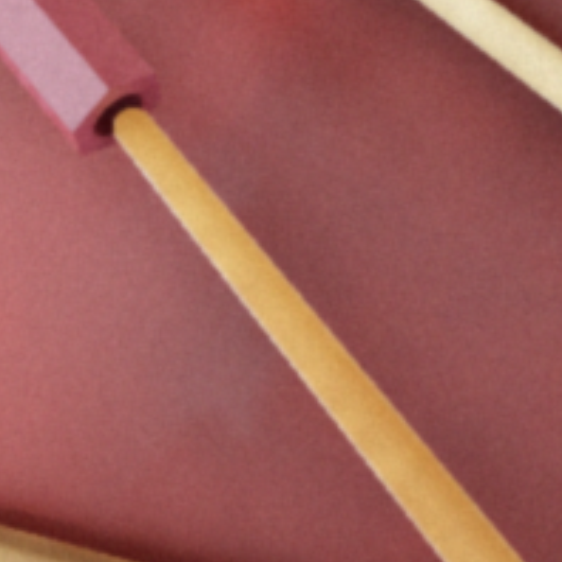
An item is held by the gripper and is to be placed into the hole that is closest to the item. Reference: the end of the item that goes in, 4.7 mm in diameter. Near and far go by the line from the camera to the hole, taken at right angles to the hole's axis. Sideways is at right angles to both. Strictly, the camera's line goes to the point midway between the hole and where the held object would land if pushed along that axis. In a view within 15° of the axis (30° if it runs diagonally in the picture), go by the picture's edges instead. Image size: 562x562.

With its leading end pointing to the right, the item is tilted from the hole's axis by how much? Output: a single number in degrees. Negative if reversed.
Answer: 1
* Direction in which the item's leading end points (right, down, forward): [-0.45, -0.60, 0.66]
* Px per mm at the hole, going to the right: 9.4
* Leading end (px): (125, 118)
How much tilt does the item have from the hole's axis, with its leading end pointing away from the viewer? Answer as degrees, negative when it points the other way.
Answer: 11
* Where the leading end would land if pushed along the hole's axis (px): (122, 114)
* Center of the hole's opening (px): (118, 115)
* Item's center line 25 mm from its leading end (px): (256, 281)
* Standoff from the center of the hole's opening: 0.7 mm
